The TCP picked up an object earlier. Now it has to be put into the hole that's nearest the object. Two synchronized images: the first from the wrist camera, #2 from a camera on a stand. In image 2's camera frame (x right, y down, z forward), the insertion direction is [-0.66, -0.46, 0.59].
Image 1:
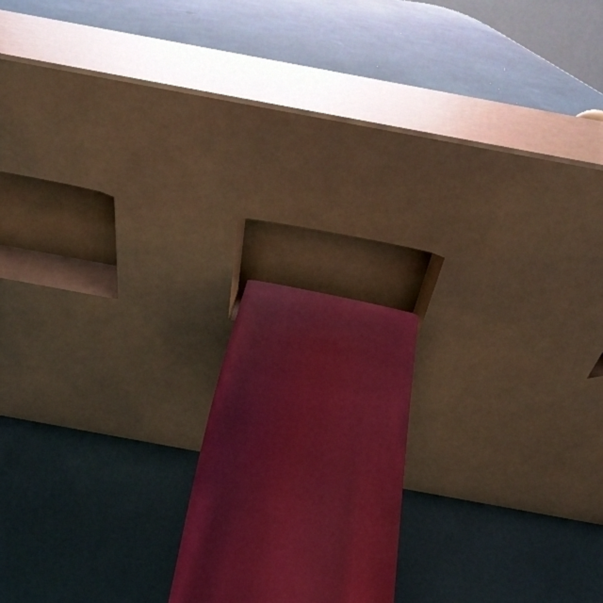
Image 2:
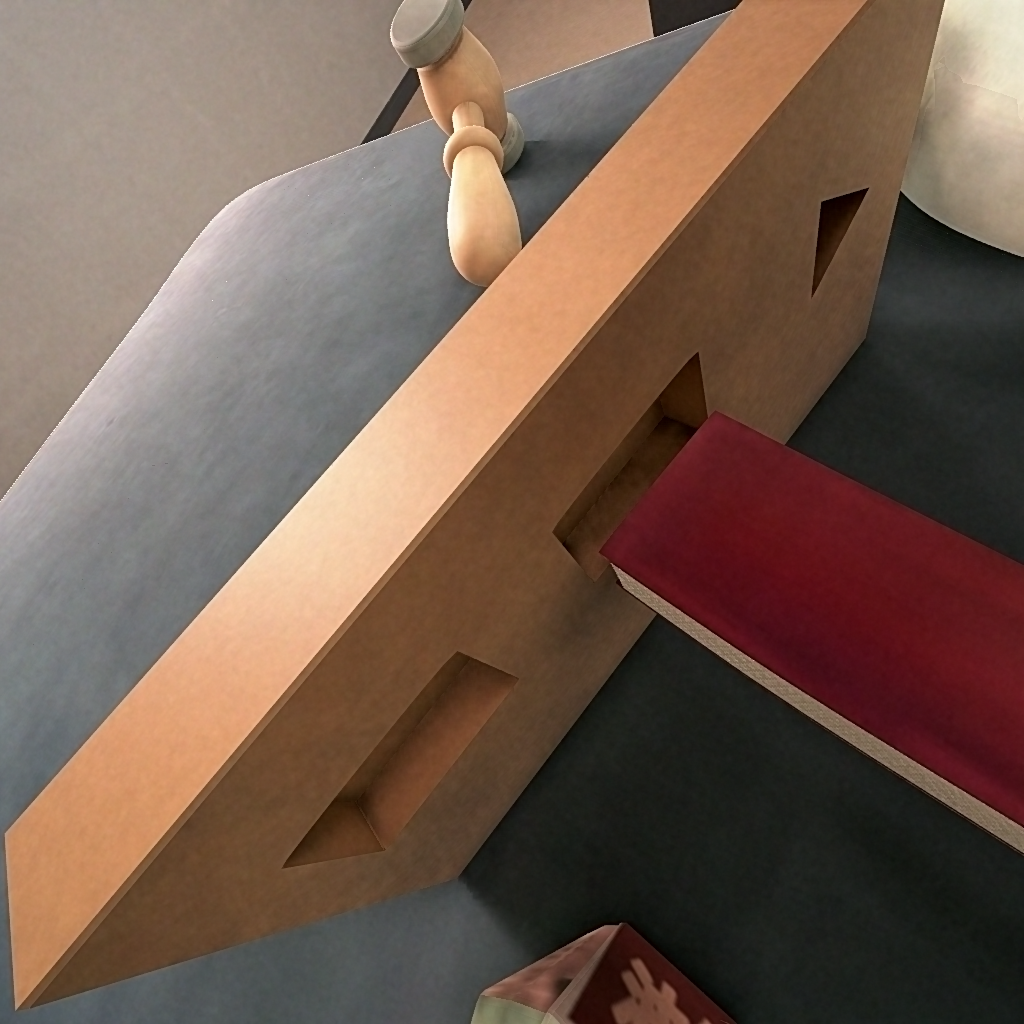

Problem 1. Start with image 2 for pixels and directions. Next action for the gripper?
Swing the object's rear end 3.6 degrees towards the camera, pivoting on its leading end. Shift the object 2.4 mm up in the image and 8.3 mm towards the camera. Then slide it straight in.
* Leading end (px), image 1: (324, 330)
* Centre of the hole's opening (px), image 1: (330, 288)
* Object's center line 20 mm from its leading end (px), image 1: (313, 411)
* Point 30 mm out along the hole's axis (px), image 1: (316, 404)
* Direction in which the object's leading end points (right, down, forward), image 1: [0.12, -0.65, 0.75]
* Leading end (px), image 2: (661, 502)
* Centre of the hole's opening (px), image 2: (641, 475)
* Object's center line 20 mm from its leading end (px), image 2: (765, 561)
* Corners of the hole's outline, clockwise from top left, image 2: (697, 346), (710, 434), (594, 583), (550, 530)
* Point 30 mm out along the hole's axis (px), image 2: (820, 566)
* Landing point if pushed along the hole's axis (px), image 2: (652, 496)
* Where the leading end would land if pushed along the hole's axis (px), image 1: (325, 323)
